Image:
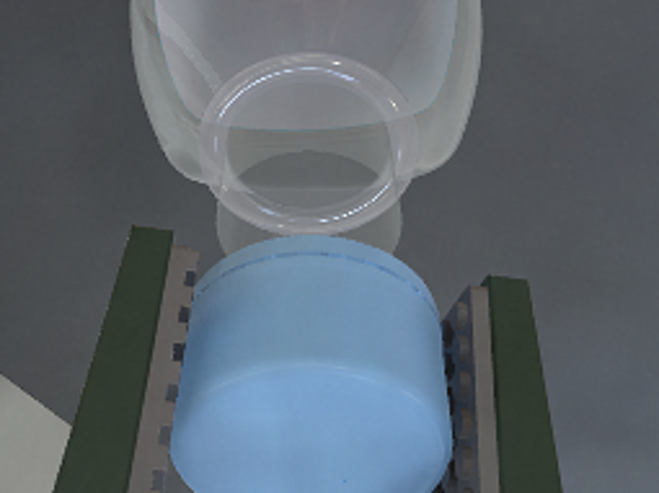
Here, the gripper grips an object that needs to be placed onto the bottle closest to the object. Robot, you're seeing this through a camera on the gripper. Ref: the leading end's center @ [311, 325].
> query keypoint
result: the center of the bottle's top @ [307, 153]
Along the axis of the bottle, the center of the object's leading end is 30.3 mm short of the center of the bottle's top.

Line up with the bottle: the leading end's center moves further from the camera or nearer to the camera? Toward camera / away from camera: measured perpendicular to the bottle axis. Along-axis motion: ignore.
nearer
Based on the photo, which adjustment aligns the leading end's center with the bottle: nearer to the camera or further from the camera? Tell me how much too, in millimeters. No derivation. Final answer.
5.0 mm nearer
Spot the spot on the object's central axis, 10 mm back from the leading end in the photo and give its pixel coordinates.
[310, 392]
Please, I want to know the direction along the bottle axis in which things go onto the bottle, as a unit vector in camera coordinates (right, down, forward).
[0.01, -0.56, 0.83]
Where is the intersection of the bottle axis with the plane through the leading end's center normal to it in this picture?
[309, 296]
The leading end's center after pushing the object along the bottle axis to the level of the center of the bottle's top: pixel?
[309, 179]
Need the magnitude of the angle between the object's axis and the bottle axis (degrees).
3
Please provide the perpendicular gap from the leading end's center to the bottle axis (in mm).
5.0
